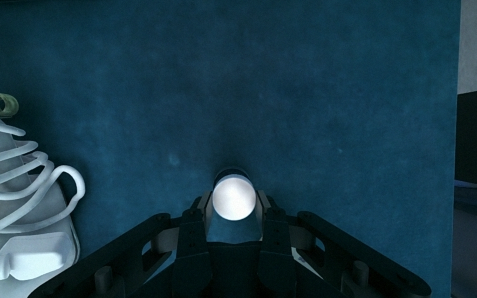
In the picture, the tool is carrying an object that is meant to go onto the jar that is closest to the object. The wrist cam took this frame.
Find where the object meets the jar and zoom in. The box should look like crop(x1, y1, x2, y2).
crop(190, 140, 290, 240)
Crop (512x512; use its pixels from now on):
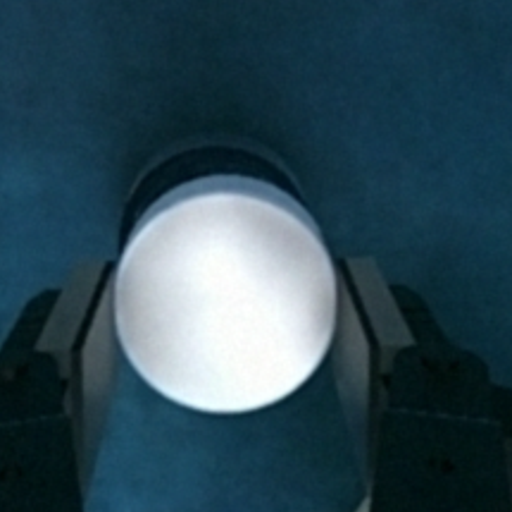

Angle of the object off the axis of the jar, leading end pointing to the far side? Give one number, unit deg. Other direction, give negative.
0.4

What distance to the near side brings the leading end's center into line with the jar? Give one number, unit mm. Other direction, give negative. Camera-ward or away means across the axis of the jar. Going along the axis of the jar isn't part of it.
0.4
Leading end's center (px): [226, 279]
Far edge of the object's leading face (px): [227, 382]
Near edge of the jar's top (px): [215, 171]
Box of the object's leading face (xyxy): [119, 174, 331, 382]
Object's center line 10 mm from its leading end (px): [226, 299]
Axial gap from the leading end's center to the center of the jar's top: 8.9 mm
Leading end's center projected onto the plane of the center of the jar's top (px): [225, 263]
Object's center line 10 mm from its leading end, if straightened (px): [226, 299]
